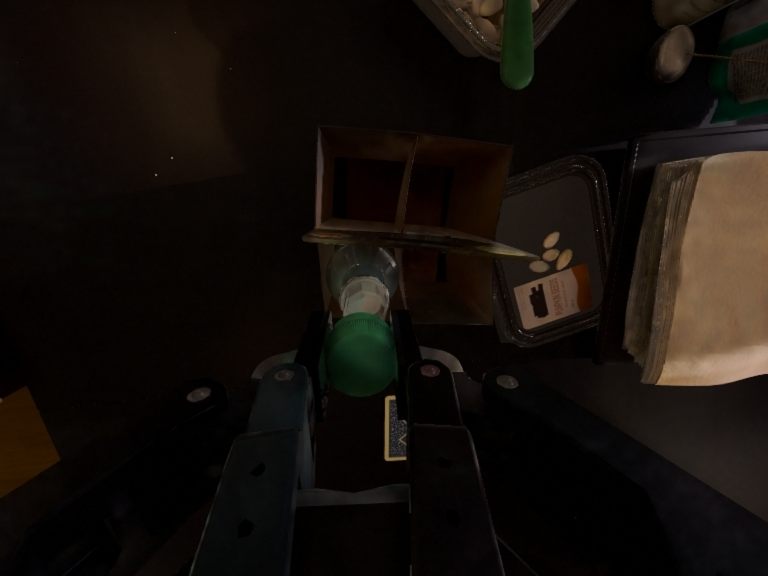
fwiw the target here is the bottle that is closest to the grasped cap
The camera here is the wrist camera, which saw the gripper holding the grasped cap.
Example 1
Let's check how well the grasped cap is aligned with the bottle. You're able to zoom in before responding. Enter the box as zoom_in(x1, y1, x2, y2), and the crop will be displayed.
zoom_in(300, 270, 420, 390)
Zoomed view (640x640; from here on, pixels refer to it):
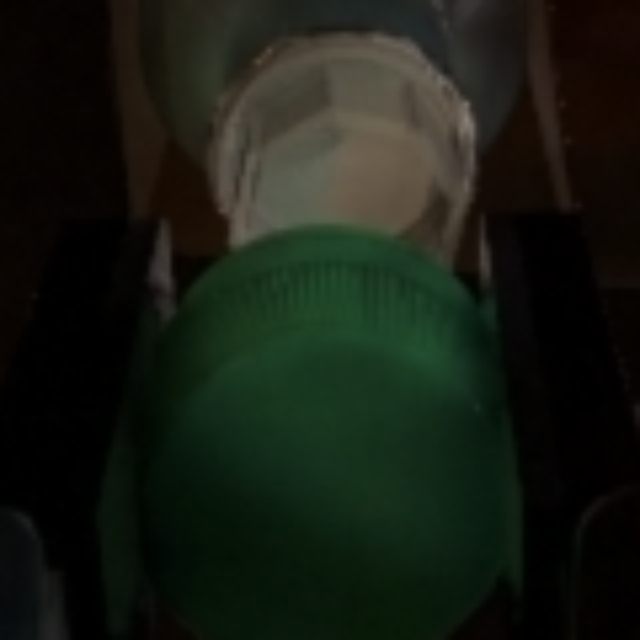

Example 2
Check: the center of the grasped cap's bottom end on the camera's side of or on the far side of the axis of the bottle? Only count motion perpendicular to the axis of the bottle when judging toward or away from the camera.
Far side

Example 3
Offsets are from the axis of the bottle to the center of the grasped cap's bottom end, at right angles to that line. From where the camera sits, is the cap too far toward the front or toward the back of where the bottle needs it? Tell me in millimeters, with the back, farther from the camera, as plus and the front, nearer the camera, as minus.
+4 mm

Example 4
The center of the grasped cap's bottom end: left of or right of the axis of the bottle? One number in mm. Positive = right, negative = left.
-2

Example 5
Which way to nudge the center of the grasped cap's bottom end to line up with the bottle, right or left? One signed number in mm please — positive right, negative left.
2

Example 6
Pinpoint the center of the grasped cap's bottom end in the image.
(328, 380)

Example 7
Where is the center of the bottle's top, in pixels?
(349, 222)

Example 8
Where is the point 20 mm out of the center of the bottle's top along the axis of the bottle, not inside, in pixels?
(355, 315)

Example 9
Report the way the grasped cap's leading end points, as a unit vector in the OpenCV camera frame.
[-0.06, -0.28, 0.96]

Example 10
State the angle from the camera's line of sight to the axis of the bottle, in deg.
20°

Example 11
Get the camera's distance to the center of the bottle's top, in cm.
14.4 cm

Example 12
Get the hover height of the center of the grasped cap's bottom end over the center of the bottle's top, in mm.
23 mm

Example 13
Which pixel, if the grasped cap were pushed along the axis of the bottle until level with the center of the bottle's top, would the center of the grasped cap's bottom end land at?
(324, 266)

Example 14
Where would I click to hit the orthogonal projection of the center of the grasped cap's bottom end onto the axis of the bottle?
(356, 329)

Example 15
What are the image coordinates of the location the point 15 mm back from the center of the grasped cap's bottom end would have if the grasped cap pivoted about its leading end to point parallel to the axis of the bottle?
(331, 481)

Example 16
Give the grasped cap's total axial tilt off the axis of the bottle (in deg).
1°
